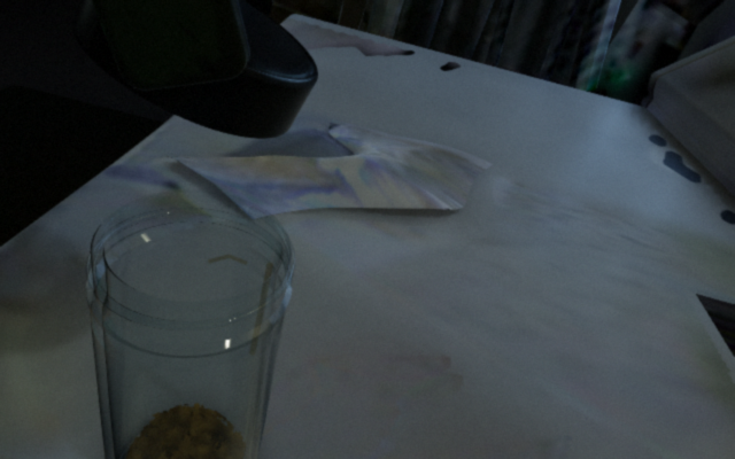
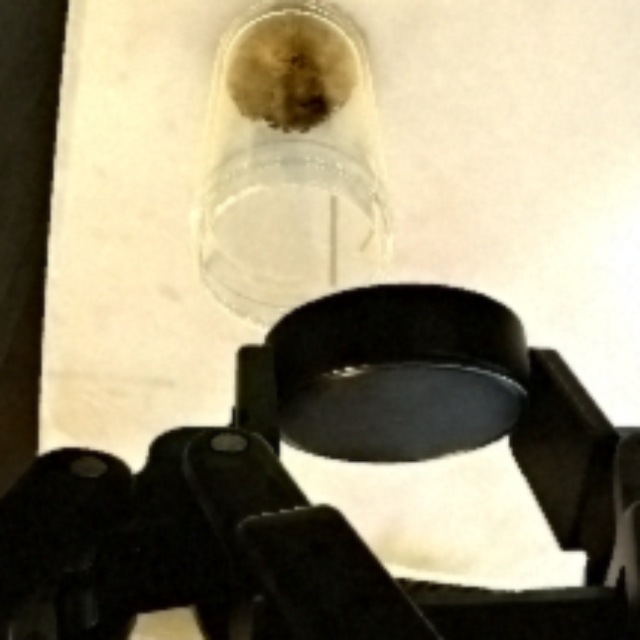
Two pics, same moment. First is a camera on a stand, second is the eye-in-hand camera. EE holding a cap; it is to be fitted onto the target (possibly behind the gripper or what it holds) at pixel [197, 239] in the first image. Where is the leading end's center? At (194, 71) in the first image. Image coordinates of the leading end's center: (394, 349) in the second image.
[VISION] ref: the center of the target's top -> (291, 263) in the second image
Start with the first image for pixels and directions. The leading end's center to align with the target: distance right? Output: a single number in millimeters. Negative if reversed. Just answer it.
1.6
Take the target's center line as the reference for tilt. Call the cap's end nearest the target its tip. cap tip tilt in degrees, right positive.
-20
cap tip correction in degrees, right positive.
20
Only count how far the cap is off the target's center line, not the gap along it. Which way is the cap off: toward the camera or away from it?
Away from the camera, 20.8 mm.
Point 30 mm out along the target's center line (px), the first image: (200, 122)
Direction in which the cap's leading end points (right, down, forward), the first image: [-0.53, 0.72, 0.44]
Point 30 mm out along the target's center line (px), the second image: (287, 356)
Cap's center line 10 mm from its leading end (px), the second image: (397, 398)
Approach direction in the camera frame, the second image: [0.07, -0.62, 0.78]
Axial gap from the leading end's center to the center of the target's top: 32.4 mm
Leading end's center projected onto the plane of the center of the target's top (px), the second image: (385, 248)
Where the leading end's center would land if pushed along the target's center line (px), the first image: (191, 190)
